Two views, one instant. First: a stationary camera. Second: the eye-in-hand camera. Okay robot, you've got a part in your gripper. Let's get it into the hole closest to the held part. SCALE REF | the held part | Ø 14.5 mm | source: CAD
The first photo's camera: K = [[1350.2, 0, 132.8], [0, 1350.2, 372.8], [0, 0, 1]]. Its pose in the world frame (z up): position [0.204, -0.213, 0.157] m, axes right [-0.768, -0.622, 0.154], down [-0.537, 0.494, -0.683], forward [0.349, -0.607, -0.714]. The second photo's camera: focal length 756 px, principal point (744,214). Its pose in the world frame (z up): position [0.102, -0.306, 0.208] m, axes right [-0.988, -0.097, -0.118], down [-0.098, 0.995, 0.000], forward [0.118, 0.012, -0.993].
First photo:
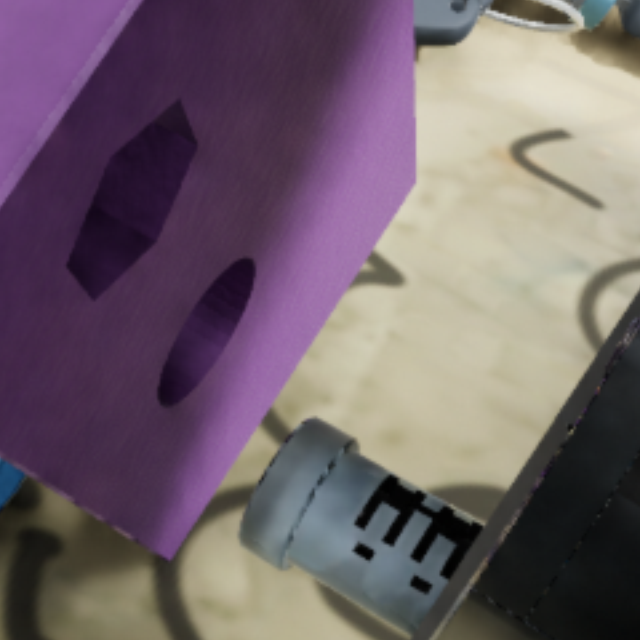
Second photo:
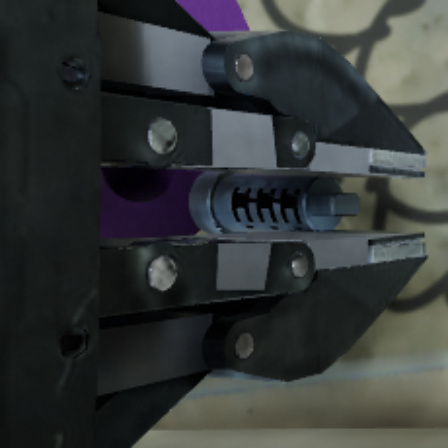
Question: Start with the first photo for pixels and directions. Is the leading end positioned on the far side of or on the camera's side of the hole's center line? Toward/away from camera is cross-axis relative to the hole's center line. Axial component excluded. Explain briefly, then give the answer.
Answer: The first photo: leading end at (276,480), hole at (207,333)
The second photo: leading end at (217,201), hole at (140,161)
Let g be the gap along the axis, d the offset away from the first photo's camera, and s the offset downward in the first photo
s ≈ 8.9 mm
In the first photo it looks 13.0 mm out along the axis: 0.96 g + 0.28 d - 0.01 s = 13.0
In the second photo it looks 8.3 mm across the axis (down is positive): -0.64 d + 0.77 s = 8.3
Solving: g = 14.3 mm, d = -2.3 mm
=> Camera's side

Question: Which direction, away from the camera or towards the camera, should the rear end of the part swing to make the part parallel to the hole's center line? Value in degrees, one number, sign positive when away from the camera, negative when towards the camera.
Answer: 1

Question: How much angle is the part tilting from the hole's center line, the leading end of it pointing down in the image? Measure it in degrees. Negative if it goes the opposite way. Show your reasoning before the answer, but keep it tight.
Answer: Leading end at (276,480)
10 mm back along its center line: (367,533)
If it were straight, that would be at (366,536)
The difference has a component of 3.3 px up in the image
At about 10.62 px/mm, that's 3.3 / 10.62 = 0.3 mm
Its rear end leans asin(0.3 / 10) = 2° that way, so its leading end points down in the image
=> 2

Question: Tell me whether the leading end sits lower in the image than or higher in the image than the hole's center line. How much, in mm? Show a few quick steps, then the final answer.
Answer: Leading end at (276,480), hole at (207,333)
Gap along the axis ≈ 14.3 mm
Pushed straight in, it lands at (156,405)
Its miss has a component of 88.2 px down in the image
Scale that way ≈ 9.96 px/mm
Offset = 88.2 / 9.96 = 8.9 mm
=> Lower, 8.9 mm
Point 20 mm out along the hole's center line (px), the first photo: (378,435)
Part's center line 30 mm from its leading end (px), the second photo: (343,204)
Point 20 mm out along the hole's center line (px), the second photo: (226,163)
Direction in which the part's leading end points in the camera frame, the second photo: [-0.99, -0.02, 0.16]
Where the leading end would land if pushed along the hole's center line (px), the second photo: (157,200)
